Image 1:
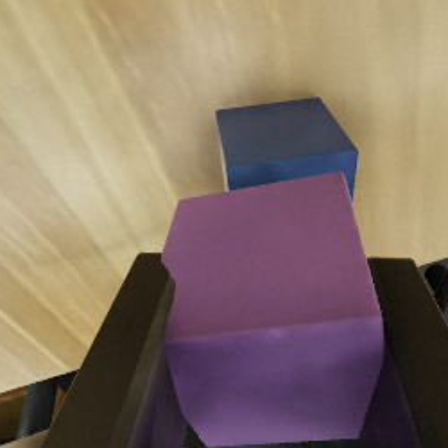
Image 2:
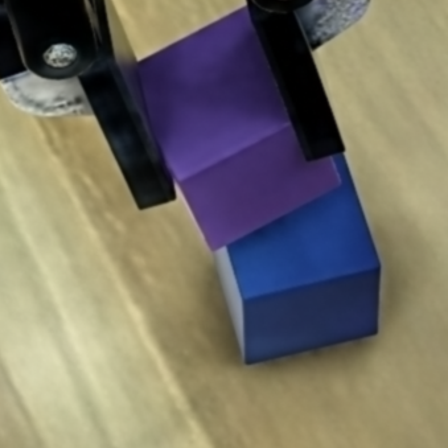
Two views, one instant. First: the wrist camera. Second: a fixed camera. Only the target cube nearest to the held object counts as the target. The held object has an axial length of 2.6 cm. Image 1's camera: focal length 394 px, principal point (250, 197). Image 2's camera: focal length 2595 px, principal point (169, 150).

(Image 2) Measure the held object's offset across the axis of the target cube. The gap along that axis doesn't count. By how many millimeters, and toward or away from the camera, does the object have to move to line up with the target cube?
3.7 mm toward the camera.
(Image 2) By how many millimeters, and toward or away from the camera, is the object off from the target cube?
3.7 mm away from the camera.
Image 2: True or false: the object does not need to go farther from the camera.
True
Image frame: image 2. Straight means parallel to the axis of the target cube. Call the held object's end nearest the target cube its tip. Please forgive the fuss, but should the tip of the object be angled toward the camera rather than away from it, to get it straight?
Yes
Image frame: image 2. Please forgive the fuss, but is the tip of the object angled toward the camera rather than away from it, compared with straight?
No
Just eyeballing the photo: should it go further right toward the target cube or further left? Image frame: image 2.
It should go further right.
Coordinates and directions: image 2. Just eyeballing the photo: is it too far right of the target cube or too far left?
It's too far left.
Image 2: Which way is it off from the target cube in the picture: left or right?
Left
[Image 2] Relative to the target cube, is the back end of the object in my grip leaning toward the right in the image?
No
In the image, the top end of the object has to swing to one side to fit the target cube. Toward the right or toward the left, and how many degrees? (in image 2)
Toward the right, 11°
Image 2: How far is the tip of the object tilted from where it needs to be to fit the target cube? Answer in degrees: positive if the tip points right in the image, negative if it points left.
+11°
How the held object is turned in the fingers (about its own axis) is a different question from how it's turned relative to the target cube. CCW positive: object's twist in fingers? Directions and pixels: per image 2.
+13°
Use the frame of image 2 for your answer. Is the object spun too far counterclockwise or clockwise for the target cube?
Counterclockwise
